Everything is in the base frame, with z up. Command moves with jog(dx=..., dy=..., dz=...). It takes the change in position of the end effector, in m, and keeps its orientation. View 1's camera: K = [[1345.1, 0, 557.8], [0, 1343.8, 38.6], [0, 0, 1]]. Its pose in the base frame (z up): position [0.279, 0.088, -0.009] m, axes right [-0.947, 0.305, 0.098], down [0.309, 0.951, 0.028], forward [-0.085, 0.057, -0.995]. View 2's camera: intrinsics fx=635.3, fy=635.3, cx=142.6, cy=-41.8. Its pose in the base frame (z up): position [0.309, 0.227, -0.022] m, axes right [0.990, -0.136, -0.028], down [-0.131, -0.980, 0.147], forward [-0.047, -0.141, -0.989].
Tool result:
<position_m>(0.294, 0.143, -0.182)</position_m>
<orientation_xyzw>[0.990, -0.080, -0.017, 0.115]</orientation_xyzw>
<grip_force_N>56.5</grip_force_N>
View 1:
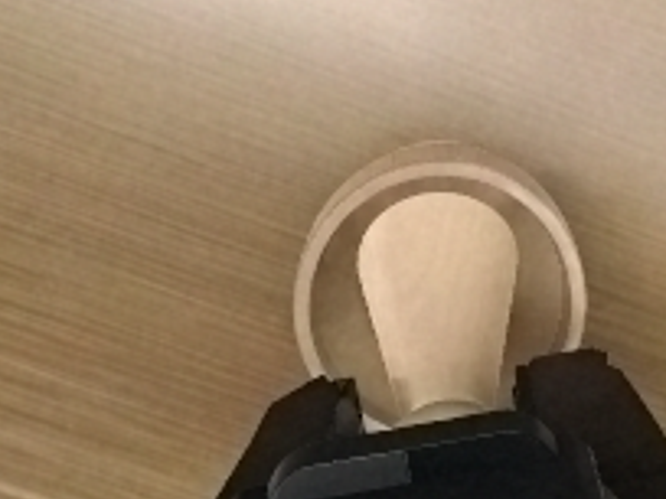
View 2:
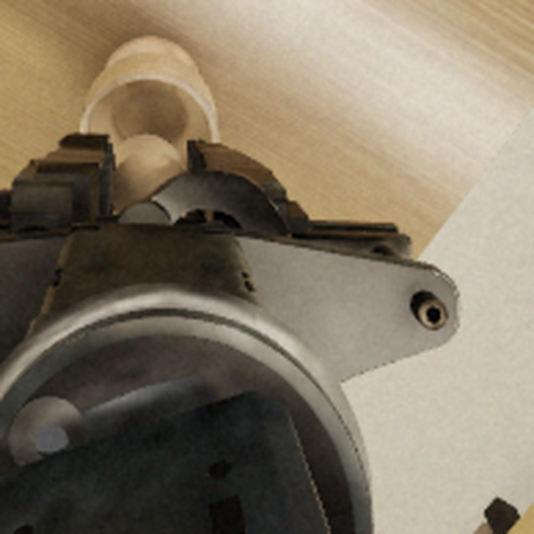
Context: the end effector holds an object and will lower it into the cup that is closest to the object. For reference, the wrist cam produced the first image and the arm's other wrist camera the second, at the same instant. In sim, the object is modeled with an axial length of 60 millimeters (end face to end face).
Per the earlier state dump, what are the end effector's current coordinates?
(0.294, 0.143, -0.182)
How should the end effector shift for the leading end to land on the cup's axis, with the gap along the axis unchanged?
jog(dx=0.002, dy=0.009, dz=0.000)
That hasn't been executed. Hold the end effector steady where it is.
jog(dx=0.000, dy=0.000, dz=0.000)
